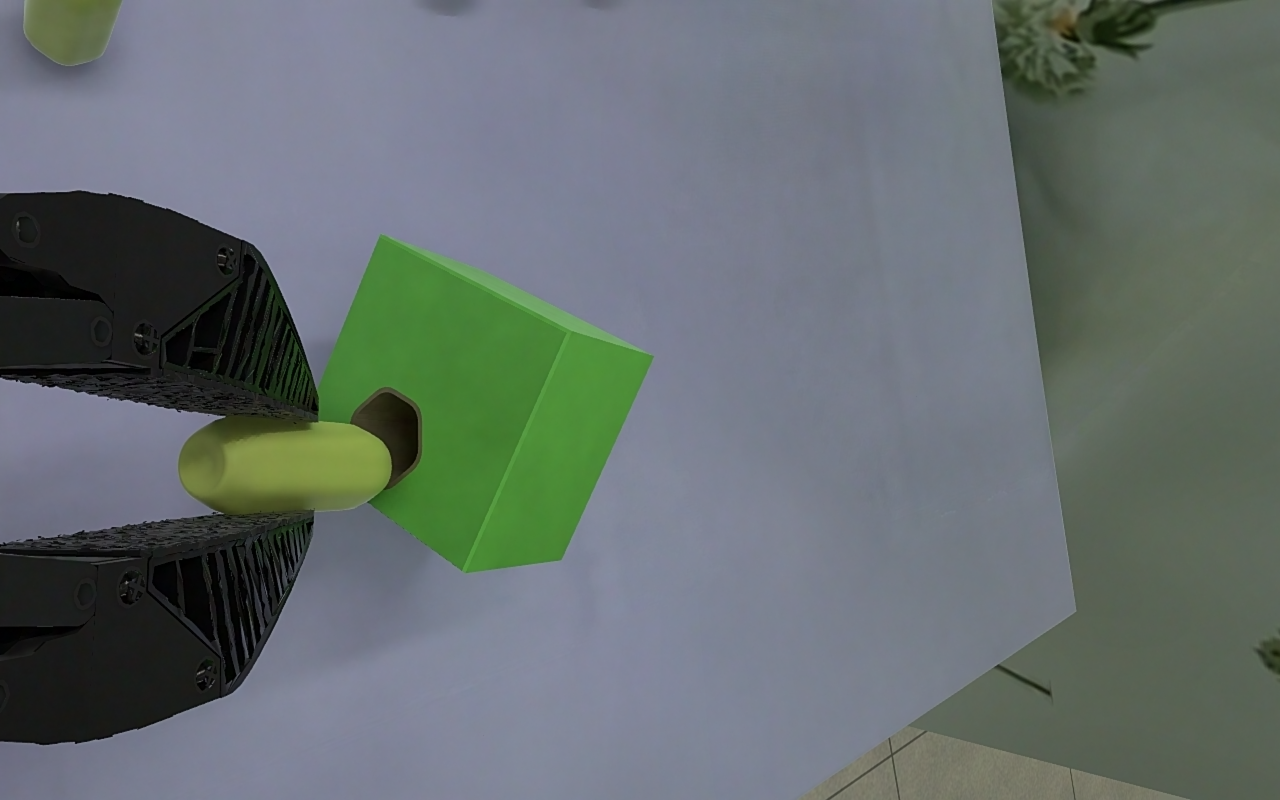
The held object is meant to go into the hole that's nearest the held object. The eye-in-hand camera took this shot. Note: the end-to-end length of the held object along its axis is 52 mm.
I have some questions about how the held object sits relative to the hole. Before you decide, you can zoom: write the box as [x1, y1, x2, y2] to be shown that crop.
[130, 250, 520, 640]
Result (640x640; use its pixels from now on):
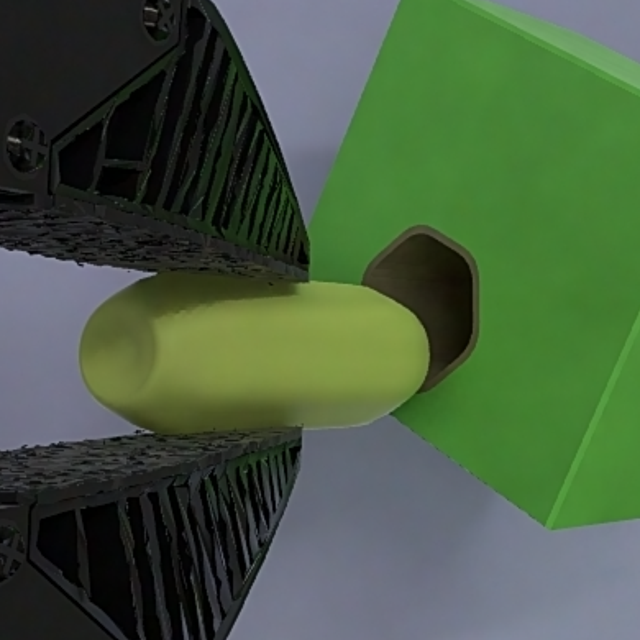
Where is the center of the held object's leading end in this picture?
(394,356)
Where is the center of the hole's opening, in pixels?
(418,308)
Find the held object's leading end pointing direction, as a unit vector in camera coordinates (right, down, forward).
[0.34, 0.08, 0.94]
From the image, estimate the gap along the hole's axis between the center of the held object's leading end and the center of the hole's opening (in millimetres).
1.7
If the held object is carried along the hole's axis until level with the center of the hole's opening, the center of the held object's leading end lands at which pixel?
(401,356)
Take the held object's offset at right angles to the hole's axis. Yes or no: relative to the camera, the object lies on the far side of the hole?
Yes
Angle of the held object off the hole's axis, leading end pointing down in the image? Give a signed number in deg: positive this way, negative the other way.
0
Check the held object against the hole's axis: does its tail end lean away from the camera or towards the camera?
Towards
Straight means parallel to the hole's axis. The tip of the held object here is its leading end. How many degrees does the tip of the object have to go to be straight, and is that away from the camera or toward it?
7°, toward the camera
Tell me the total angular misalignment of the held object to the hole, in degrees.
7
